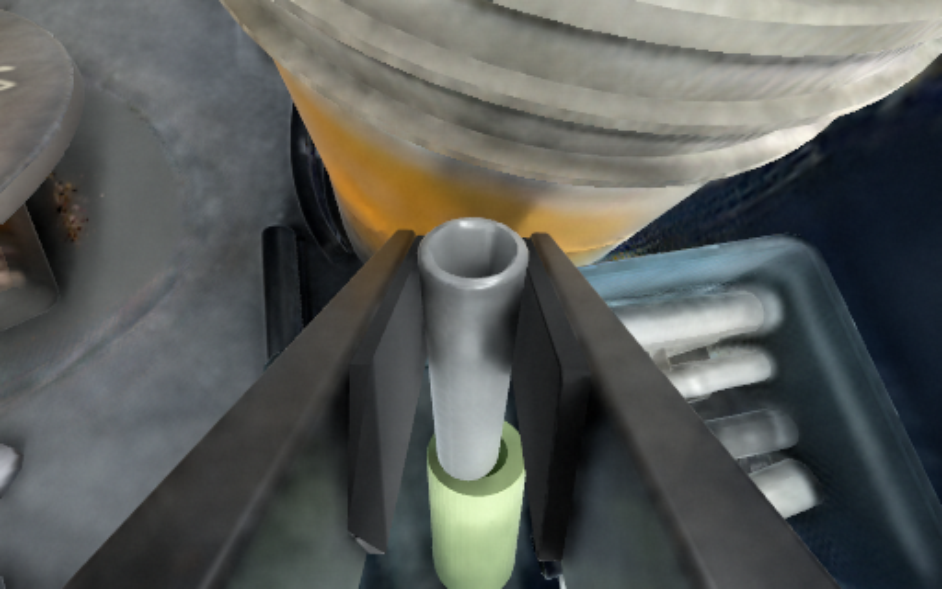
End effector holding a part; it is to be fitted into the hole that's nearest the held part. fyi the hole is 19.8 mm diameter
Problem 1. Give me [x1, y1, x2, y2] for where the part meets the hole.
[220, 180, 620, 580]
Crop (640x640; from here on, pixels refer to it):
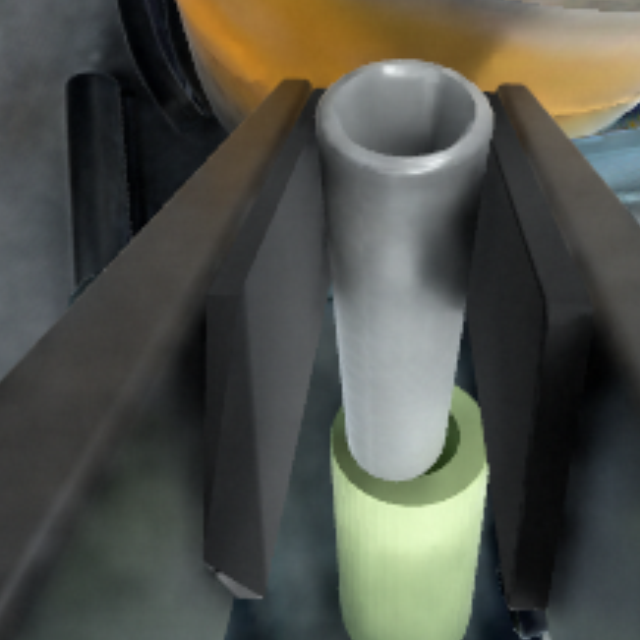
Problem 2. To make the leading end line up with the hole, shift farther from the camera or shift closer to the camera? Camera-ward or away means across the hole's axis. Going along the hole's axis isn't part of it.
Farther
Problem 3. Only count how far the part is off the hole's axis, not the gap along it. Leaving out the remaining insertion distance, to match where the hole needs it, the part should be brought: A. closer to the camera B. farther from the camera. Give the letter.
B
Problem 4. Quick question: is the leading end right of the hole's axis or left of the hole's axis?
Left
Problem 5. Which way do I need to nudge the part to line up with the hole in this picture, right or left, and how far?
Right, 2.9 mm
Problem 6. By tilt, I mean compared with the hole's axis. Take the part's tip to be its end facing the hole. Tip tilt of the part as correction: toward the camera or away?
As correction, the tip should be tilted 15° toward the camera.
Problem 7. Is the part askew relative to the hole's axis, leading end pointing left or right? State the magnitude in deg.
Left, 1°
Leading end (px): (396, 432)
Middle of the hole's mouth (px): (410, 432)
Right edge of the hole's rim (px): (460, 434)
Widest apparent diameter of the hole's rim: 99 px
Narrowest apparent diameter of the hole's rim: 82 px
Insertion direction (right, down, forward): [-0.01, 0.86, 0.52]
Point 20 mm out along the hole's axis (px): (412, 362)
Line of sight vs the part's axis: 23°
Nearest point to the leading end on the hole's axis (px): (411, 415)
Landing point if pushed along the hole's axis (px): (395, 449)
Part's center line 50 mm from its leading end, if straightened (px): (398, 217)
